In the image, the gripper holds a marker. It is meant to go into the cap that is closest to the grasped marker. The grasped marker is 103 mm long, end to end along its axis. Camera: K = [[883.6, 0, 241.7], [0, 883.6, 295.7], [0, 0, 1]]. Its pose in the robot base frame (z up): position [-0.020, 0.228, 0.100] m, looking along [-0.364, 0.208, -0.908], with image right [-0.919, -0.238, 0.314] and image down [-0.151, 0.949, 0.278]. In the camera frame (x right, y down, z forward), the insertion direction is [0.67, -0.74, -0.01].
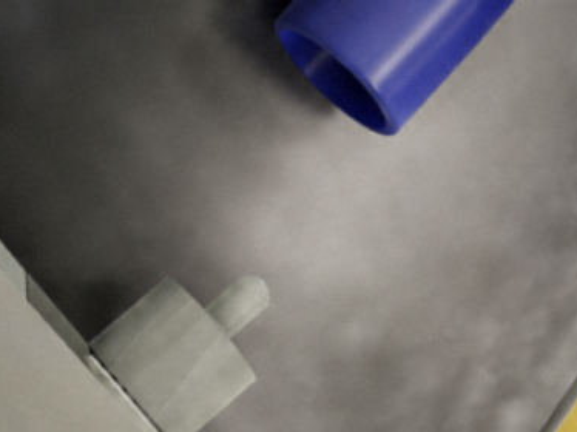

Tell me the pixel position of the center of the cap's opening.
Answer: (333, 81)
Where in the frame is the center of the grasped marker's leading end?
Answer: (264, 282)
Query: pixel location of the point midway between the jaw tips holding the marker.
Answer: (61, 423)
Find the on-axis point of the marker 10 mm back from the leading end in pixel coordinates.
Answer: (191, 345)
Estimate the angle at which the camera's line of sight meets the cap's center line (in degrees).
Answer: 76.3°
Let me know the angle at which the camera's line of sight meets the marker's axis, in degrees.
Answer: 79.8°
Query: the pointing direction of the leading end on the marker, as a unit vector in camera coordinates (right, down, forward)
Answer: [0.75, -0.64, 0.15]
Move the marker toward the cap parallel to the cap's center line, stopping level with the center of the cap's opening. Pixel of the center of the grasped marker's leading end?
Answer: (403, 128)
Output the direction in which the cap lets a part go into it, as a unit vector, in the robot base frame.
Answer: [-0.50, -0.86, 0.01]
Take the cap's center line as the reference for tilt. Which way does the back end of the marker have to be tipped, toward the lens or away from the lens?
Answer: Away from the lens
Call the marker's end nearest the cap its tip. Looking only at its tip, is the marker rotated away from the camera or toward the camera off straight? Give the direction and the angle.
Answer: Away from the camera, 8.6°
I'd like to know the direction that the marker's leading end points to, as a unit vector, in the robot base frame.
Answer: [-0.65, -0.76, -0.08]
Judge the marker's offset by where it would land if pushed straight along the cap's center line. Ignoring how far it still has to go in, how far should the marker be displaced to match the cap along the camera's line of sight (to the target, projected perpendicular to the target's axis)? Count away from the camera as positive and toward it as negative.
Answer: +5 mm
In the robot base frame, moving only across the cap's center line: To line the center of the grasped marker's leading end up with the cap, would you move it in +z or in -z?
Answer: -z
